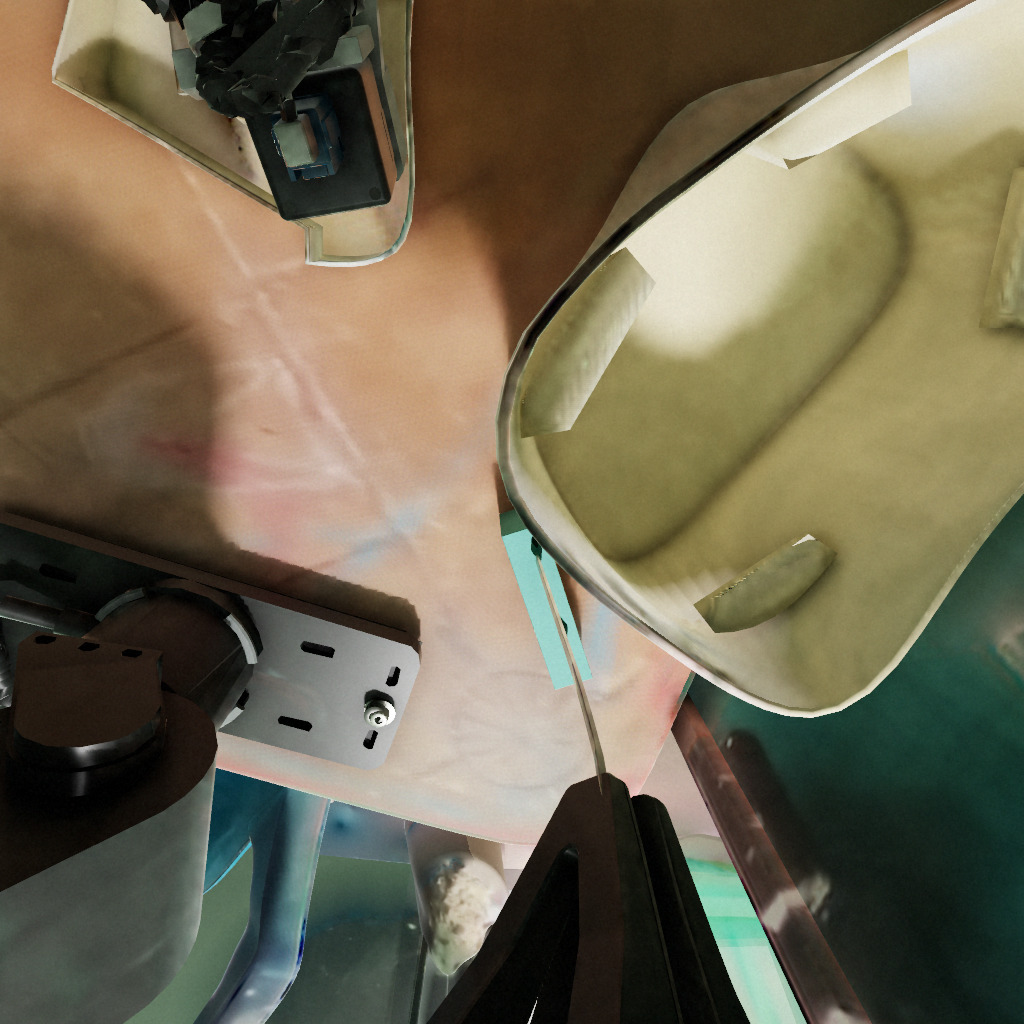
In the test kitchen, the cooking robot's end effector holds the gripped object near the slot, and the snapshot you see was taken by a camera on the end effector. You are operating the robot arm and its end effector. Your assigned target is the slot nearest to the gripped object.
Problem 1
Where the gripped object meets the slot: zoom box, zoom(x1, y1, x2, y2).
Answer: zoom(480, 500, 580, 600)
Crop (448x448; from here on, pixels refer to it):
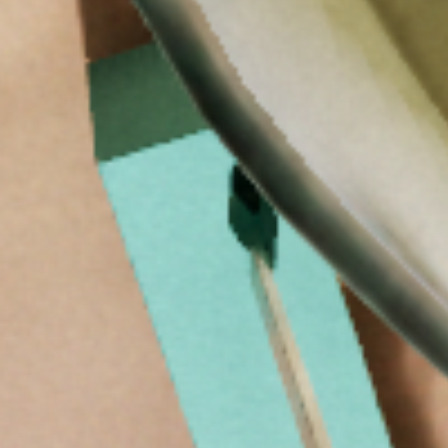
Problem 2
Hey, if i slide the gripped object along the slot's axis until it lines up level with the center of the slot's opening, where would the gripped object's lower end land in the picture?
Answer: (259,270)
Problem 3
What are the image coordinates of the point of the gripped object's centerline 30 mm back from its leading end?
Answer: (296,399)
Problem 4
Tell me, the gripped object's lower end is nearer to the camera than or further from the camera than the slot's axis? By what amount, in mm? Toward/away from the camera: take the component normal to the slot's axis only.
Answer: Further, 5 mm
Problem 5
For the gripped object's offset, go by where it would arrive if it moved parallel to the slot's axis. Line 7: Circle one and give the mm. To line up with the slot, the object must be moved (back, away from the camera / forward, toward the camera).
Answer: Forward, toward the camera, 5 mm
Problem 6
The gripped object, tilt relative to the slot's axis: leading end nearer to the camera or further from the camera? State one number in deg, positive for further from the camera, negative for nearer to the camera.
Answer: 1
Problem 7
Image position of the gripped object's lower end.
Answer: (260,274)
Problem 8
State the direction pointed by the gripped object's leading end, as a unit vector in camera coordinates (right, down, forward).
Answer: [-0.06, -0.26, 0.96]
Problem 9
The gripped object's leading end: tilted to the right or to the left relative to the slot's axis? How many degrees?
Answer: Left, 1°
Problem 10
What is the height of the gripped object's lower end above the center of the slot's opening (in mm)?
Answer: 1 mm
